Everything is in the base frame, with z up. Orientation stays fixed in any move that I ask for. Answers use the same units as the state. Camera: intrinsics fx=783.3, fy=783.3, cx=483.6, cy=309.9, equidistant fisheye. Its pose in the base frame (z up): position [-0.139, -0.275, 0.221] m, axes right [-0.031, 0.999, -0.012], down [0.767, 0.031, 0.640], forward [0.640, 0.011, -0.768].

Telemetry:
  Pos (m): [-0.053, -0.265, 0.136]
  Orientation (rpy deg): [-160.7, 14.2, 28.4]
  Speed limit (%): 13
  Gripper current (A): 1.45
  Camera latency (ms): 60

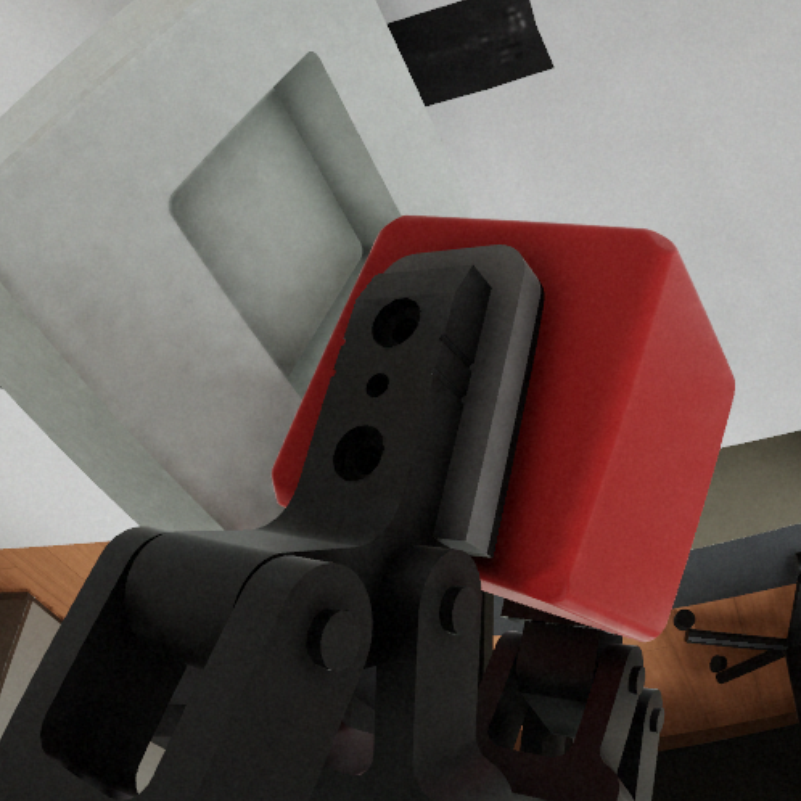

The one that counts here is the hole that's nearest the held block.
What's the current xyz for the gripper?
[-0.053, -0.265, 0.136]
